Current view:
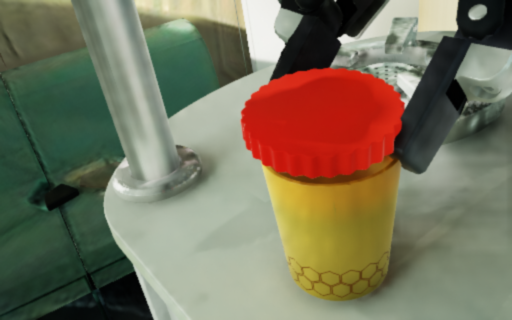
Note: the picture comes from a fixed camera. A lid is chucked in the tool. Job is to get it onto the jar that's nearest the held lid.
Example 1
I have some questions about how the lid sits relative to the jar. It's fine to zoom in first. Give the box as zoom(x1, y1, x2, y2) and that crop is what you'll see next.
zoom(210, 0, 500, 290)
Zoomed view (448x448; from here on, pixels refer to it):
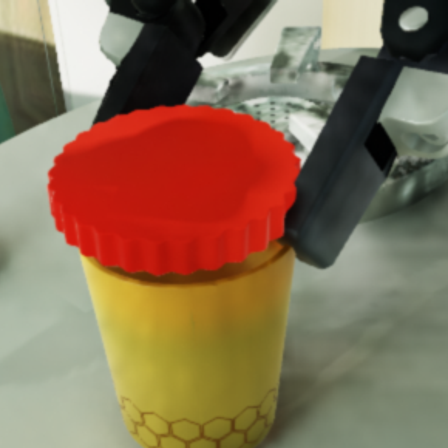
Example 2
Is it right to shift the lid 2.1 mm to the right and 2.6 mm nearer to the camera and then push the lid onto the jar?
Not yet. Tilt the lid's top 6 degrees further from the camera, pivoting on its leading end. Then make that move, and slide it straight on.
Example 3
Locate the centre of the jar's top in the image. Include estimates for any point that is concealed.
(184, 222)
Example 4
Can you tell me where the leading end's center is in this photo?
(172, 196)
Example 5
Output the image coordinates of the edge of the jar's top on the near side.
(190, 287)
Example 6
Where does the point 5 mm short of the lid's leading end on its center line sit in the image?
(171, 176)
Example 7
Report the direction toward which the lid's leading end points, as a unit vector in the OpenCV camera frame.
[0.13, 0.78, 0.62]
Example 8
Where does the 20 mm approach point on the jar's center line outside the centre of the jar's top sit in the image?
(178, 133)
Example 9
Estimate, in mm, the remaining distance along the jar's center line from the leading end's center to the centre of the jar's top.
4.9 mm
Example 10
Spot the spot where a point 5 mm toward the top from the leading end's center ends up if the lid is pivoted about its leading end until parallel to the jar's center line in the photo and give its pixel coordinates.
(170, 174)
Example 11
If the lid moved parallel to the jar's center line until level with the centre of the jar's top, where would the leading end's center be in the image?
(174, 217)
